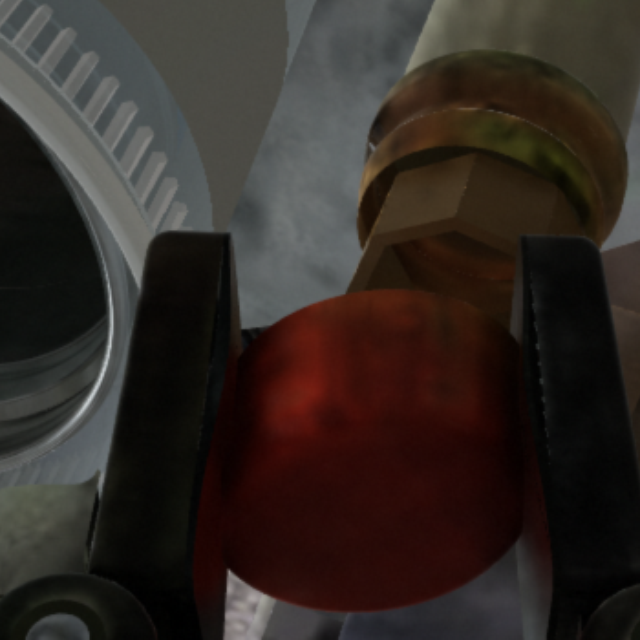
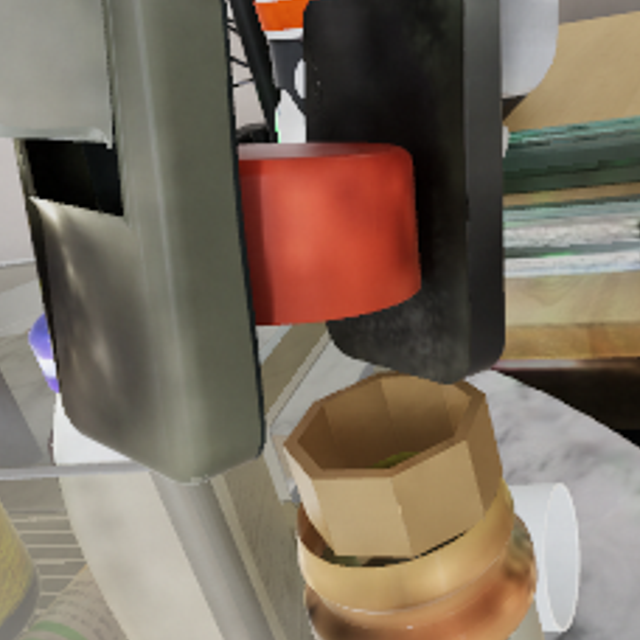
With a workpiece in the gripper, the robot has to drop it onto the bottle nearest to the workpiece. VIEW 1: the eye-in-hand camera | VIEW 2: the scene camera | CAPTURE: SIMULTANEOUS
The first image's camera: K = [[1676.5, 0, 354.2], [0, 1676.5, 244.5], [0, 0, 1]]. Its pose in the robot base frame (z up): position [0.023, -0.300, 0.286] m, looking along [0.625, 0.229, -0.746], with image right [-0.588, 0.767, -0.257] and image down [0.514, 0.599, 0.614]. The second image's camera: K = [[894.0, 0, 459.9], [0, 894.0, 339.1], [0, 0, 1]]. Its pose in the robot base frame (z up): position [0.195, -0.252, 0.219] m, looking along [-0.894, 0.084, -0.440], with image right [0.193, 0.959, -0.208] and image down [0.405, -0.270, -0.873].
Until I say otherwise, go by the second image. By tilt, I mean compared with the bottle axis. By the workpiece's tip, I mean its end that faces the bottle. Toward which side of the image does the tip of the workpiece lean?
Left
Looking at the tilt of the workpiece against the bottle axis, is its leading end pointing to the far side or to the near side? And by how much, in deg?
9° to the near side
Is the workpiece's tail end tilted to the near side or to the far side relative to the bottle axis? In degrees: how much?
9° to the far side
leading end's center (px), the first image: (375, 397)
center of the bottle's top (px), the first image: (458, 309)
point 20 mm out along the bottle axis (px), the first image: (407, 466)
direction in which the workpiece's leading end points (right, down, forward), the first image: [-0.01, -0.64, 0.77]
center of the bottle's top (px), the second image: (384, 419)
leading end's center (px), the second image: (293, 292)
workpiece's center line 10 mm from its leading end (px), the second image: (285, 184)
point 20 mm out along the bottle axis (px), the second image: (331, 238)
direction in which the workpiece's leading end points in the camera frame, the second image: [0.02, 0.96, 0.27]
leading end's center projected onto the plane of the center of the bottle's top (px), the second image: (338, 431)
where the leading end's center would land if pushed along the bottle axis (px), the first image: (418, 277)
